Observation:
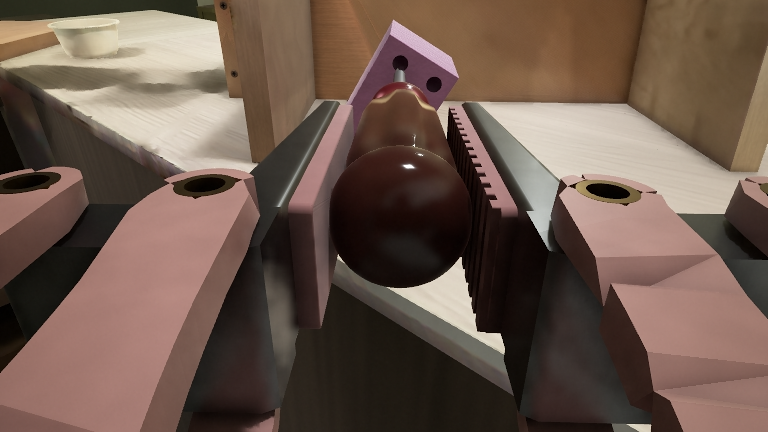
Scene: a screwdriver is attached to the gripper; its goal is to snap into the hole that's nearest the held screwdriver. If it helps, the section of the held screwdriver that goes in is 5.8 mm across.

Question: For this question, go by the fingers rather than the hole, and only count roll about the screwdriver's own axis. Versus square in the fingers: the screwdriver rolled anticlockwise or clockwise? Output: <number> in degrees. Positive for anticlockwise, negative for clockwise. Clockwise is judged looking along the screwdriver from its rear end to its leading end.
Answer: -22
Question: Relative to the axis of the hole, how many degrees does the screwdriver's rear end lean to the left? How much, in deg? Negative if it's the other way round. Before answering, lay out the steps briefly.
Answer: Leading end at (399, 73)
50 mm back along its center line: (399, 88)
If it were straight, that would be at (397, 101)
The difference has a component of 1.9 px to the right
At about 2.3 px/mm, that's 1.9 / 2.3 = 0.8 mm
Its rear end leans asin(0.8 / 50) = 1° that way, so its leading end points to the left
Answer: -1
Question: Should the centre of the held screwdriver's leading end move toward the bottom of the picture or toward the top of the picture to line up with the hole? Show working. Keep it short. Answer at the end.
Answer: Leading end at (399, 73), hole at (400, 63)
Gap along the axis ≈ 14.8 mm
Pushed straight in, it lands at (399, 67)
Its miss has a component of 3.5 px toward the bottom of the picture
Scale that way ≈ 1.85 px/mm
Offset = 3.5 / 1.85 = 1.9 mm
Answer: up
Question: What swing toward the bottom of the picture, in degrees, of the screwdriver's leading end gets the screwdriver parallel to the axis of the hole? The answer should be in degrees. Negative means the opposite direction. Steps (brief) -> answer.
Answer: Leading end at (399, 73)
50 mm back along its center line: (399, 88)
If it were straight, that would be at (397, 101)
The difference has a component of 12.8 px toward the top of the picture
At about 2.29 px/mm, that's 12.8 / 2.29 = 5.6 mm
Its rear end leans asin(5.6 / 50) = 6° that way, so its leading end points toward the bottom of the picture
Answer: -6
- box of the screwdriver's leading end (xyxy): [393, 67, 405, 79]
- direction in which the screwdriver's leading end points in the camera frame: [0.03, -0.41, 0.91]
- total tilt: 6°
